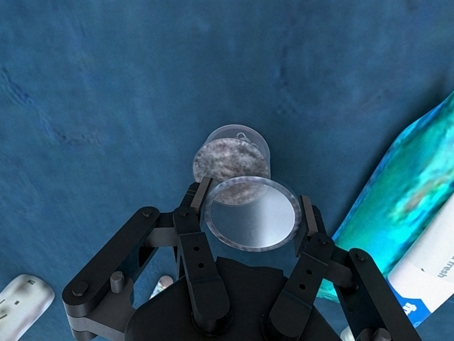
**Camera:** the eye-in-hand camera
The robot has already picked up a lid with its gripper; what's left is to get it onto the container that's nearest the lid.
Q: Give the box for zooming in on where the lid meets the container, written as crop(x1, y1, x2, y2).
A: crop(120, 60, 370, 310)
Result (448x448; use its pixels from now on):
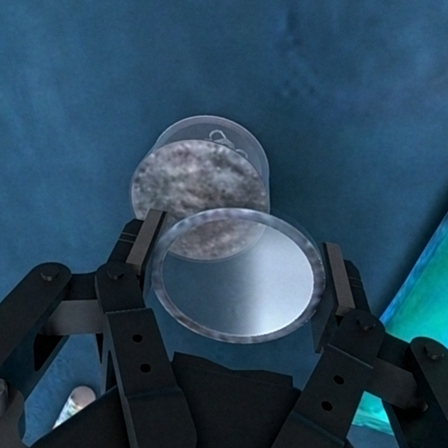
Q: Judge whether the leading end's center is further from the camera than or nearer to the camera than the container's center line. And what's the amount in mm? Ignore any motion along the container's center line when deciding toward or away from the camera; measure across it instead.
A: 5.1 mm further
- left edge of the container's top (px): (129, 188)
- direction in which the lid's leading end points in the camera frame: [0.15, -0.51, 0.84]
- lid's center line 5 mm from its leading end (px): (235, 280)
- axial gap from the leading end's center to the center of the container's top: 30.2 mm
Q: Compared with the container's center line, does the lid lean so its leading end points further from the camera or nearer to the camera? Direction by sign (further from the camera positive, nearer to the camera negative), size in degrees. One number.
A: -1
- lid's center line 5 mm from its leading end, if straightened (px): (235, 280)
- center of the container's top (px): (198, 204)
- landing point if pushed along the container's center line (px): (243, 225)
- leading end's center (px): (236, 271)
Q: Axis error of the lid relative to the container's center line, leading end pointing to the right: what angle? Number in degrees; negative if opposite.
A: -1
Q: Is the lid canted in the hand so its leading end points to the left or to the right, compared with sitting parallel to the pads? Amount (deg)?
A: 1 deg right
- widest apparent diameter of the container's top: 143 px
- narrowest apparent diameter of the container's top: 120 px
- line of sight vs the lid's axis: 40 deg
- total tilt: 2 deg
